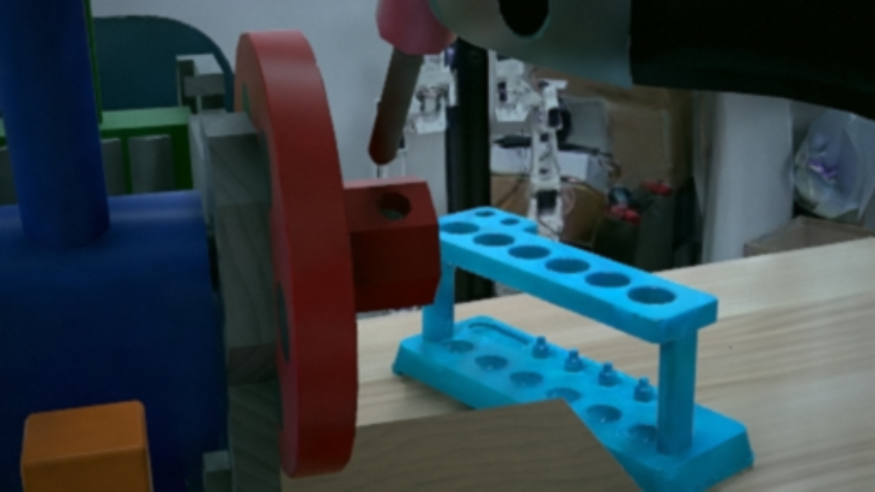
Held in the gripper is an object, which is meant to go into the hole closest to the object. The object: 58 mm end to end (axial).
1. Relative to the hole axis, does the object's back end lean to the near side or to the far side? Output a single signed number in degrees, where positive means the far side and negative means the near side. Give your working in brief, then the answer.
If it were straight, the object would be seen about 40° from end-on
It's seen about 43° from end-on
Its back end leans 43 - 40 = 3° to the far side, so its leading end points to the near side
So: 3
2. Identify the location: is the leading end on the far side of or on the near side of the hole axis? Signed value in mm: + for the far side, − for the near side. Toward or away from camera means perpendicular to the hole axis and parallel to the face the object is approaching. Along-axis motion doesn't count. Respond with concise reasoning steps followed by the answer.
Leading end at [380, 159], hole at [393, 206]
Gap along the axis ≈ 1.3 mm
Pushed straight in, it lands at [379, 163]
Its miss has a component of 38.9 px to the far side
Scale that way ≈ 4.56 px/mm
Offset = 38.9 / 4.56 = 8.5 mm
So: 8.5
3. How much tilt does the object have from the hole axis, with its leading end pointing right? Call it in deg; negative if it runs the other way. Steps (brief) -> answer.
Leading end at [380, 159]
30 mm back along its center line: [414, 30]
If it were straight, that would be at [400, 34]
The difference has a component of 12.9 px right
At about 6.56 px/mm, that's 12.9 / 6.56 = 2.0 mm
Its back end leans asin(2.0 / 30) = 4° that way, so its leading end points left
So: -4
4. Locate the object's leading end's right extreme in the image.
[393, 162]
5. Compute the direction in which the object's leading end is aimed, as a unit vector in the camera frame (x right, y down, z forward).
[-0.21, 0.60, 0.77]
